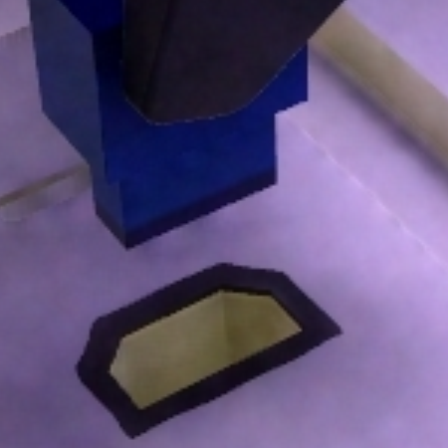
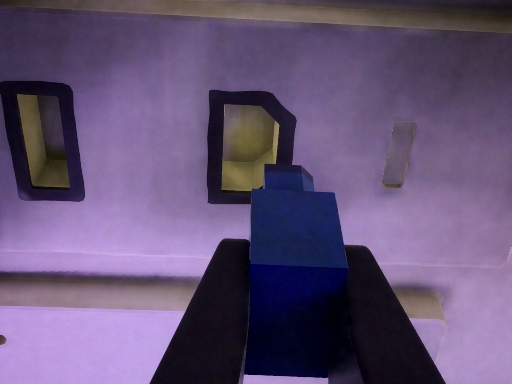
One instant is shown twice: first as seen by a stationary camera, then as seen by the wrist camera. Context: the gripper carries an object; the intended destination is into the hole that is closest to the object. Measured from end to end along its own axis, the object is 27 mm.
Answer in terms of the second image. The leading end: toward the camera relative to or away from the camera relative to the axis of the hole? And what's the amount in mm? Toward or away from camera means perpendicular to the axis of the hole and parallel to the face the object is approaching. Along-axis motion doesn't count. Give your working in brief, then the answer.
The second image: leading end at (285, 206), hole at (250, 151)
The first image: leading end at (181, 192), hole at (197, 337)
Let g be the gap along the axis, d the offset away from the second image's camera, and s the offset to the right in the second image
s ≈ 5.5 mm
In the second image it looks 9.2 mm out along the axis: 0.5 g + 0.87 d - 0.04 s = 9.2
In the first image it looks -0.1 mm across the axis (right is positive): 0.84 d - 0.55 s = -0.1
Solving: g = 12.8 mm, d = 3.5 mm
Answer: Away, 3.5 mm
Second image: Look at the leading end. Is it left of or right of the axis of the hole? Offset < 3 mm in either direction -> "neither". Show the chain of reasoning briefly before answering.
Leading end at (285, 206), hole at (250, 151)
Gap along the axis ≈ 12.8 mm
Pushed straight in, it lands at (281, 166)
Its miss has a component of 30.1 px right
Scale that way ≈ 5.45 px/mm
Offset = 30.1 / 5.45 = 5.5 mm
Answer: Right
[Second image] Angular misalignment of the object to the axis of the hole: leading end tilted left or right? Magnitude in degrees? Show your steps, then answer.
Leading end at (285, 206)
20 mm back along its center line: (289, 289)
If it were straight, that would be at (293, 287)
The difference has a component of 3.4 px left
At about 7.14 px/mm, that's 3.4 / 7.14 = 0.5 mm
Its back end leans asin(0.5 / 20) = 1° that way, so its leading end points right
Answer: Right, 1 degree
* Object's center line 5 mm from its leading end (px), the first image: (178, 151)
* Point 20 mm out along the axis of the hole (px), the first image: (180, 180)
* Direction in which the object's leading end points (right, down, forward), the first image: [0.02, 0.70, 0.72]
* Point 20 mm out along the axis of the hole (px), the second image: (251, 216)
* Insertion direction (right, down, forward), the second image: [-0.02, -0.55, 0.83]
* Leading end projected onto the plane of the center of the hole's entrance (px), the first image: (191, 290)
